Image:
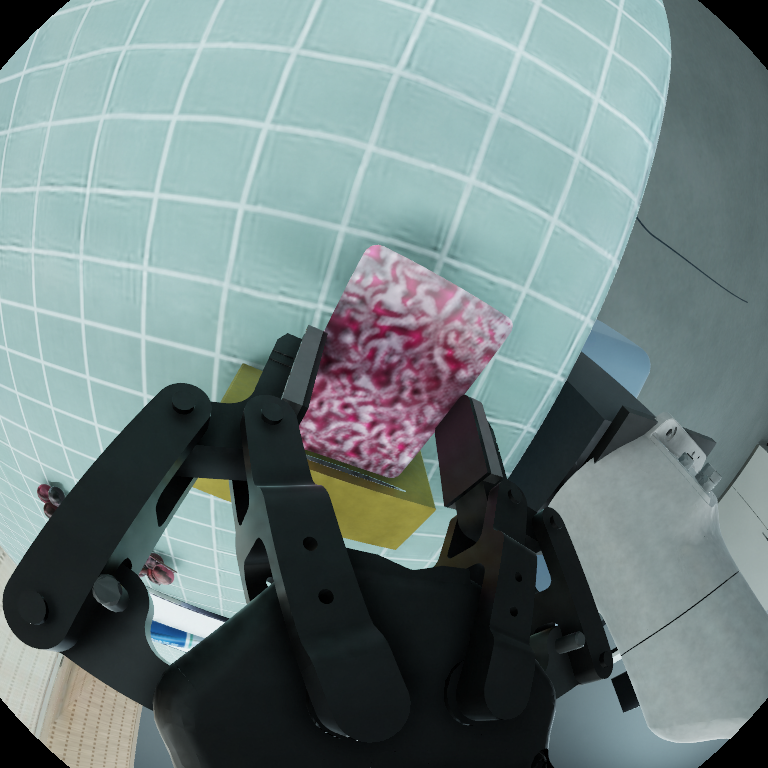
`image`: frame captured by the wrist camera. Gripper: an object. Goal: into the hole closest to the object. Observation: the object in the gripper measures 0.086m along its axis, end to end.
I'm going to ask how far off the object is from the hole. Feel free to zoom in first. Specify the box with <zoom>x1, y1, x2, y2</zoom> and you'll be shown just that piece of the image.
<zoom>150, 200, 520, 570</zoom>
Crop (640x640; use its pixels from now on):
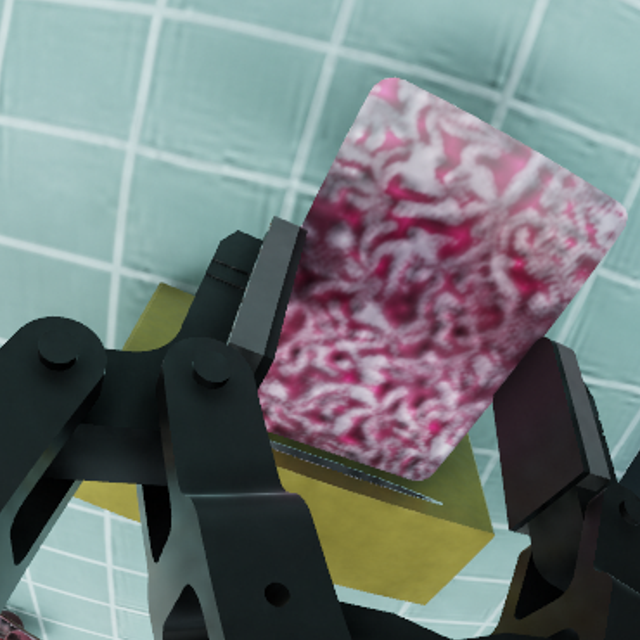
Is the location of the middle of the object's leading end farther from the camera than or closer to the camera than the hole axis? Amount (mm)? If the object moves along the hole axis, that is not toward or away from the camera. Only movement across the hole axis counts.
0 mm
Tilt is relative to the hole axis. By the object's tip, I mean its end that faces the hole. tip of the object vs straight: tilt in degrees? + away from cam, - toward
+4°
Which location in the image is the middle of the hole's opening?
(331, 465)
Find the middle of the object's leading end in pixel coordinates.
(324, 451)
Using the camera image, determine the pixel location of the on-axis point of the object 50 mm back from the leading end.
(423, 295)
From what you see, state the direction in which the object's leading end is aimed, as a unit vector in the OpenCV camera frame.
[-0.47, 0.75, 0.47]
